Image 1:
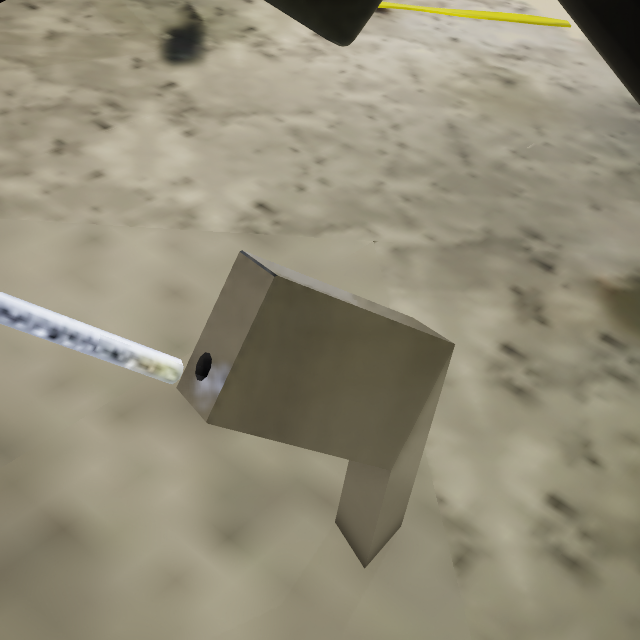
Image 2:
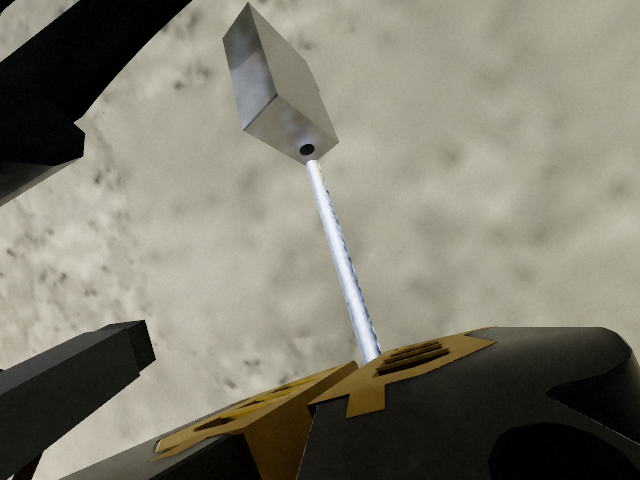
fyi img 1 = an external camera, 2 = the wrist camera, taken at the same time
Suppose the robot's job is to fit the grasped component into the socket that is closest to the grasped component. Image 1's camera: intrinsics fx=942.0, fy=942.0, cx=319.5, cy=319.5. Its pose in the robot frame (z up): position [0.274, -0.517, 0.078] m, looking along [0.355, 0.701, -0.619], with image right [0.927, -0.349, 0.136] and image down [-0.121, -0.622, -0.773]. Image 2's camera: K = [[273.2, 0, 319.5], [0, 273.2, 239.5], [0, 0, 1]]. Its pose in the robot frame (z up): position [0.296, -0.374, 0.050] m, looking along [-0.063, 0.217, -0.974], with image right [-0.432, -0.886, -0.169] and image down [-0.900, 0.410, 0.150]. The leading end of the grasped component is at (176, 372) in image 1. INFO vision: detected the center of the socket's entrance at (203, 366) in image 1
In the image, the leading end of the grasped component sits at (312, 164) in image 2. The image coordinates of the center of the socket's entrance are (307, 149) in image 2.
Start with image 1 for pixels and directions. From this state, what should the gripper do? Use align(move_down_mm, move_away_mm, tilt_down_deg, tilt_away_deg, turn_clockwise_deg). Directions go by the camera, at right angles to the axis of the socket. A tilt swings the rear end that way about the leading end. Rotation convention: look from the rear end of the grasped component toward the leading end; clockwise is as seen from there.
align(-3.0, -2.8, 3, 2, 0)
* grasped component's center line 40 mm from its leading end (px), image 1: (19, 314)
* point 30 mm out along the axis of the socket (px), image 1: (87, 332)
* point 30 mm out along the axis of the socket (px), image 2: (326, 207)
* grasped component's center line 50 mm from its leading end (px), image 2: (344, 266)
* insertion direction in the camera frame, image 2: [-0.27, -0.88, 0.40]
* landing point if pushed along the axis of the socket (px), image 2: (309, 155)
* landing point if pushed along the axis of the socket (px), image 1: (194, 377)
